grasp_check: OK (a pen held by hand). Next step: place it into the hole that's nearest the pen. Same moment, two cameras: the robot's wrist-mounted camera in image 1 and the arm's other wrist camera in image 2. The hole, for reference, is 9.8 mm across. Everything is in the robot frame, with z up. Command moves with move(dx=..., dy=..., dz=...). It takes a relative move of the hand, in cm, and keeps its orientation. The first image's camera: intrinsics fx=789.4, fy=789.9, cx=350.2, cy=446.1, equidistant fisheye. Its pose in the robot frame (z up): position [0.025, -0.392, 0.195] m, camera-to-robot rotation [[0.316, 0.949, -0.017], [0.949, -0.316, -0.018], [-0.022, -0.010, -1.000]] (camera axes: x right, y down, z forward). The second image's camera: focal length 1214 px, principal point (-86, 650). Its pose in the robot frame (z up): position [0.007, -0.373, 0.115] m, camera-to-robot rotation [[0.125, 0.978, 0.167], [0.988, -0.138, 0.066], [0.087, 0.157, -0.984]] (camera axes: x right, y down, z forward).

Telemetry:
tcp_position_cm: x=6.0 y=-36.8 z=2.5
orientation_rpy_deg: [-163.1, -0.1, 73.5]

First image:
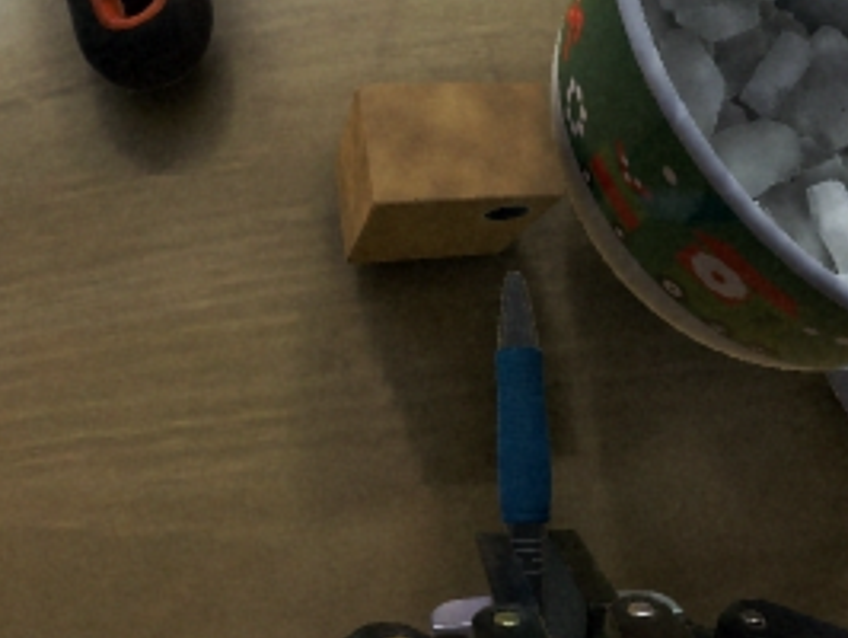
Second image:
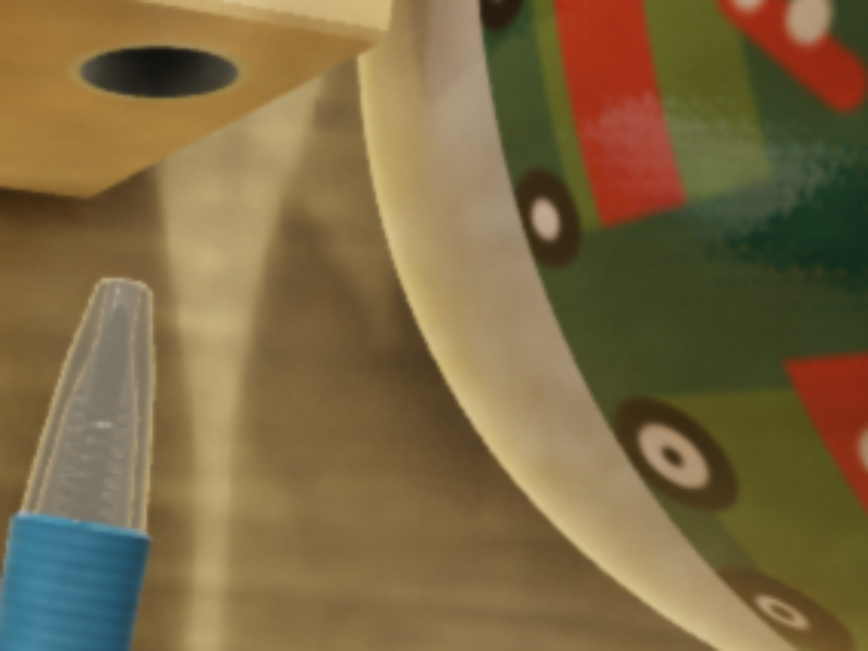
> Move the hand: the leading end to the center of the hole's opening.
move(dx=-1.2, dy=0.1, dz=0.7)

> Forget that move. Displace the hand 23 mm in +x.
move(dx=2.3, dy=0.0, dz=0.0)

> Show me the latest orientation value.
[-163.1, -0.1, 73.5]
